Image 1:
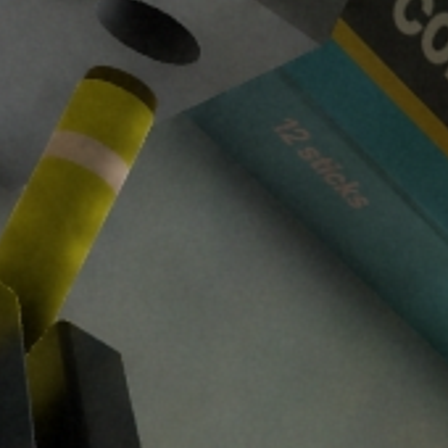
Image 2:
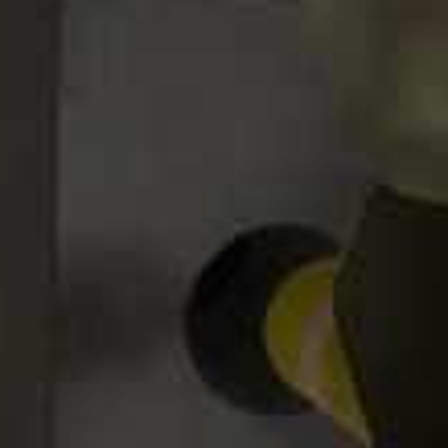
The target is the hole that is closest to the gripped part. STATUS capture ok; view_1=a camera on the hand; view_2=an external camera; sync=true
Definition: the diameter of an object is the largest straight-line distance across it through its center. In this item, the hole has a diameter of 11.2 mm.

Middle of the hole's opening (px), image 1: (147, 31)
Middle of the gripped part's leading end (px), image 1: (124, 85)
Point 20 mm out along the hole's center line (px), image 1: (58, 207)
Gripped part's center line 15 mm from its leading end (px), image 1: (56, 220)
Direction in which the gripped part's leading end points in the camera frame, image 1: [0.41, -0.88, 0.25]
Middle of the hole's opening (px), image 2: (282, 321)
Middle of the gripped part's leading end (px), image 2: (323, 319)
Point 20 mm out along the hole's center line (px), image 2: (411, 415)
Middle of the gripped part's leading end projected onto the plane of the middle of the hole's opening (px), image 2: (281, 290)
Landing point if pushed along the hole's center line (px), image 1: (154, 25)

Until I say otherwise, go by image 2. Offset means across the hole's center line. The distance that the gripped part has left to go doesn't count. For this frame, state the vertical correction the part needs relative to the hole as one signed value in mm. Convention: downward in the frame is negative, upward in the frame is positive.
-2 mm

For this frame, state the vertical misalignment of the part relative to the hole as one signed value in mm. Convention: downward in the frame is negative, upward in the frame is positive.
+2 mm

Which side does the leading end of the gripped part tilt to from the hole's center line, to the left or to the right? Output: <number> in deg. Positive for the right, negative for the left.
0
